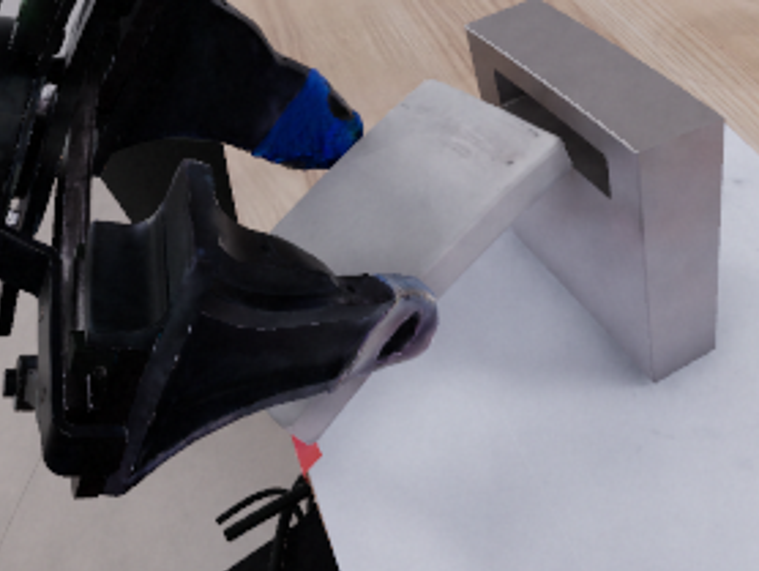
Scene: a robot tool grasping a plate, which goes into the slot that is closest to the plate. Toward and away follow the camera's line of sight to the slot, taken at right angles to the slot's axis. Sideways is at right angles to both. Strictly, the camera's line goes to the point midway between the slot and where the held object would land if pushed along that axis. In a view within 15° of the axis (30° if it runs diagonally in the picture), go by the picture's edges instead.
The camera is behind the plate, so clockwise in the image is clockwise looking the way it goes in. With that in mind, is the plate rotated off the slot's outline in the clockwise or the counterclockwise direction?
It's rotated off in the clockwise direction.

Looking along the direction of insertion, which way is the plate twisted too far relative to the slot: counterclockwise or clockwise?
clockwise

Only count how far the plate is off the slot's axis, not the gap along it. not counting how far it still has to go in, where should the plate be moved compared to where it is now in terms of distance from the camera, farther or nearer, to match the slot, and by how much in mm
nearer, 10.4 mm

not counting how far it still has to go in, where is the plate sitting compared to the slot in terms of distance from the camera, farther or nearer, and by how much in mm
farther, 10.4 mm

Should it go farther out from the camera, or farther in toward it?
Farther in toward the camera, 10.4 mm.

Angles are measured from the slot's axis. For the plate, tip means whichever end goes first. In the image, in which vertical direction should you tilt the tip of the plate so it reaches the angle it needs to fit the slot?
Down

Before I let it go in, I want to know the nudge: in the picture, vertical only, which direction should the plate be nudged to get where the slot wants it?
Down

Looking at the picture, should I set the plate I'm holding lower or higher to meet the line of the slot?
lower

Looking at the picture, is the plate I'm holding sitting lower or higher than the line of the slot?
higher
